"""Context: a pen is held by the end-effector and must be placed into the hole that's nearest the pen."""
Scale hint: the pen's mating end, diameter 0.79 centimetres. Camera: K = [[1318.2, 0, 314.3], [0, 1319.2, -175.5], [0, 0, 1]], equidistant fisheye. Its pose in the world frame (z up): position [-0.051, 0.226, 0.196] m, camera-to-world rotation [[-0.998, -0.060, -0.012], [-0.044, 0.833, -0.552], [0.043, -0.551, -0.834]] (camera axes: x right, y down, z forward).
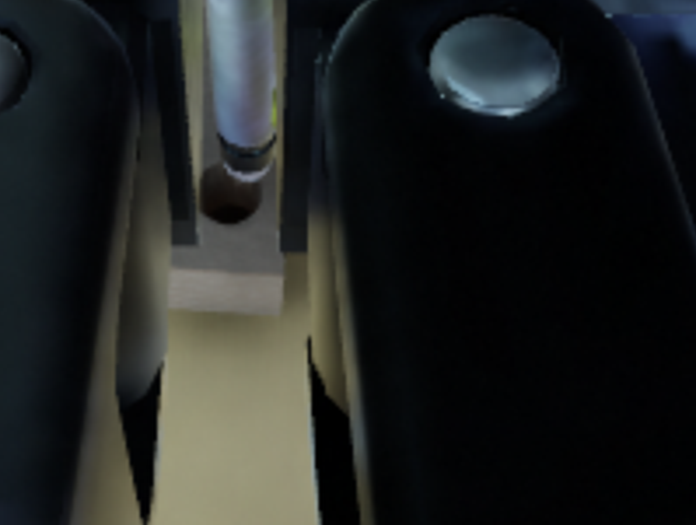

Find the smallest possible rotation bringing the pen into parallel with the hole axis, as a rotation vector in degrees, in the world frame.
[1, 0, 0]
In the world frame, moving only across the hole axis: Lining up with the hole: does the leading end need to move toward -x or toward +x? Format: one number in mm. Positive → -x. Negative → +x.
-2.4
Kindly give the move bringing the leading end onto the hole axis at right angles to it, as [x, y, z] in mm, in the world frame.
[2.4, 3.9, 0.0]
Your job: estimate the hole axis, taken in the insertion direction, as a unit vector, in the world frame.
[0.00, 0.00, -1.00]
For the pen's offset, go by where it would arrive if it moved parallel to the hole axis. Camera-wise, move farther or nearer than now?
Nearer
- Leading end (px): [247, 159]
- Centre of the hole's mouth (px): [228, 192]
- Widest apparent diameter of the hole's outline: 67 px
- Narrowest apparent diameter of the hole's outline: 63 px
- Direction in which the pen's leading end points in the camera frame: [-0.04, 0.54, 0.84]
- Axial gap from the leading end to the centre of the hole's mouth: 3.0 mm
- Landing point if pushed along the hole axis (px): [248, 166]
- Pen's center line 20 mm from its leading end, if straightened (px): [247, 105]
